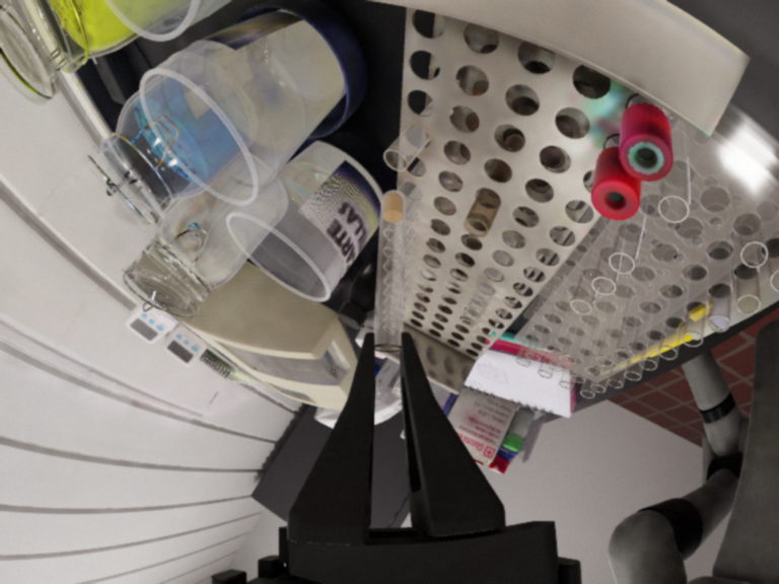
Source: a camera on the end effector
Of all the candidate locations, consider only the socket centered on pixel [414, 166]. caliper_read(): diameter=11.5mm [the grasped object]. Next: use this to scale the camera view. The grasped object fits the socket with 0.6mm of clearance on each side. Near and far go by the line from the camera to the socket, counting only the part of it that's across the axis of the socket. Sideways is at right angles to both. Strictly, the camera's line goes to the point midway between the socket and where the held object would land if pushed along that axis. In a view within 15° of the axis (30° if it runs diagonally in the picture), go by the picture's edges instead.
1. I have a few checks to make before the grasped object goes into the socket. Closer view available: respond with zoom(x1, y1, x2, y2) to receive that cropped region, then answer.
zoom(270, 120, 450, 300)
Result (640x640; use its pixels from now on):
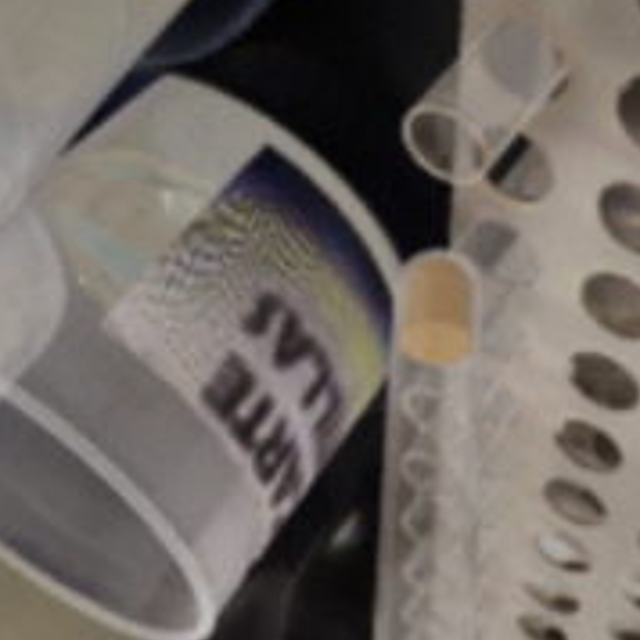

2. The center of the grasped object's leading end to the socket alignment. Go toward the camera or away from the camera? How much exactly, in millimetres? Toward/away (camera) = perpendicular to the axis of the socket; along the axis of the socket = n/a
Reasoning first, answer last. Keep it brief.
Leading end at (439, 258), socket at (511, 164)
Gap along the axis ≈ 15.3 mm
Pushed straight in, it lands at (492, 190)
Its miss has a component of 32.1 px away from the camera
Scale that way ≈ 4.67 px/mm
Offset = 32.1 / 4.67 = 6.9 mm
Answer: Toward, 6.9 mm

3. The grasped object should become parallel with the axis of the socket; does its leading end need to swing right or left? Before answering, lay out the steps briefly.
Leading end at (439, 258)
50 mm back along its center line: (426, 602)
If it were straight, that would be at (227, 538)
The difference has a component of 195.9 px right
At about 8.63 px/mm, that's 195.9 / 8.63 = 22.7 mm
Its tail end leans asin(22.7 / 50) = 27° that way, so its leading end points left
Answer: Right

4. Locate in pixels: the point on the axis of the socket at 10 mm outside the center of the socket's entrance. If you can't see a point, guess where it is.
(476, 208)

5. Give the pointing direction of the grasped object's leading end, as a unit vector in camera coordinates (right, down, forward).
[0.04, -0.92, 0.38]
